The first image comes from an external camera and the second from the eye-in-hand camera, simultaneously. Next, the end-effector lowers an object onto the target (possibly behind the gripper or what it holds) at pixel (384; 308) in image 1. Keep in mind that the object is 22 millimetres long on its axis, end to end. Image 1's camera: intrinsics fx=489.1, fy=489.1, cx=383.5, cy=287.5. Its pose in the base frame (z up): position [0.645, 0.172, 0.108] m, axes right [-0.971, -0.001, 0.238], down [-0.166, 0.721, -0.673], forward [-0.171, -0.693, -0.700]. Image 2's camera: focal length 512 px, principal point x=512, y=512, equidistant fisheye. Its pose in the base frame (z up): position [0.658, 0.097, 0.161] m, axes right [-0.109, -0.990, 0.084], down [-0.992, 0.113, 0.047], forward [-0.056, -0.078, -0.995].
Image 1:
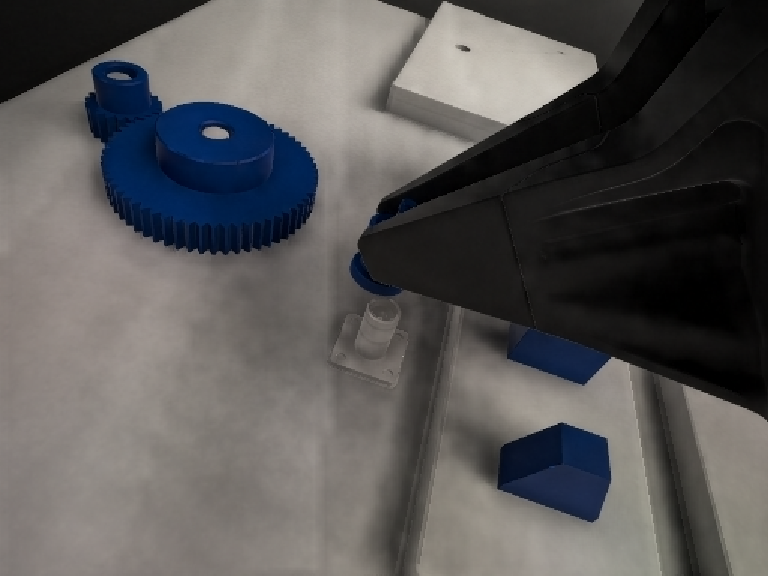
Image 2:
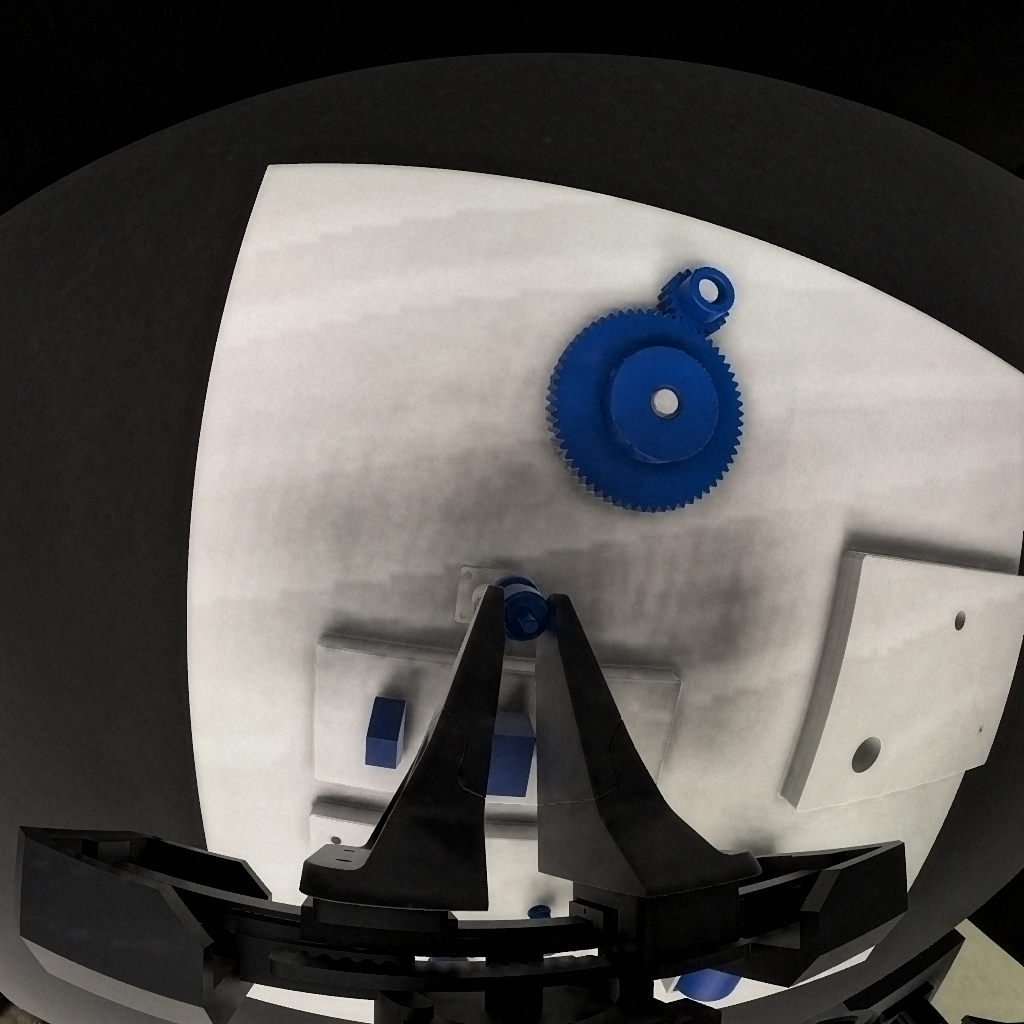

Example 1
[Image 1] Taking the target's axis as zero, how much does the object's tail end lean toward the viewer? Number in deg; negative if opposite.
-6.6

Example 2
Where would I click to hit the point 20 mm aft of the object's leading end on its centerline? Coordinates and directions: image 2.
x=529, y=624

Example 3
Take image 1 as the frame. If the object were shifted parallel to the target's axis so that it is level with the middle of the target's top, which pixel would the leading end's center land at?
x=374, y=286

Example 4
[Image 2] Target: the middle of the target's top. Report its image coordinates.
x=487, y=609

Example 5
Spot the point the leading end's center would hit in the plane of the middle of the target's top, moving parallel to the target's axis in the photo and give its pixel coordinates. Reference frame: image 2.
x=511, y=596

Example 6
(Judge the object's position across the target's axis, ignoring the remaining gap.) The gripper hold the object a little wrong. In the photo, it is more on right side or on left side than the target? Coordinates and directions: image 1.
Left side

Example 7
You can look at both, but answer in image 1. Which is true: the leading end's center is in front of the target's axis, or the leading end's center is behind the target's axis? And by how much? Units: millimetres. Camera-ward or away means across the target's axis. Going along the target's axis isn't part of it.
Behind, 6.1 mm

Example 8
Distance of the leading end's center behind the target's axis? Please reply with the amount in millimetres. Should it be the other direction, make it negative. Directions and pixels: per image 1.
6.1

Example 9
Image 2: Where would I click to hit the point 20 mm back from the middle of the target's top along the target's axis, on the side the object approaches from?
x=491, y=628

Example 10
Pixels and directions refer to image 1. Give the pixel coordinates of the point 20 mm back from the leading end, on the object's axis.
x=407, y=209

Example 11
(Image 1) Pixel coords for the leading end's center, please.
x=377, y=276

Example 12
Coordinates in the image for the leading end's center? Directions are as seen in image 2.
x=512, y=599

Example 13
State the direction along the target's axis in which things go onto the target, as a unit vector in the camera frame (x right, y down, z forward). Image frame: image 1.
[-0.24, 0.67, 0.70]

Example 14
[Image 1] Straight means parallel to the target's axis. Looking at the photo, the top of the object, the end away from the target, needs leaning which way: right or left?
left

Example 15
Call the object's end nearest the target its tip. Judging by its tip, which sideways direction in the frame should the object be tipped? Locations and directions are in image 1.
Right
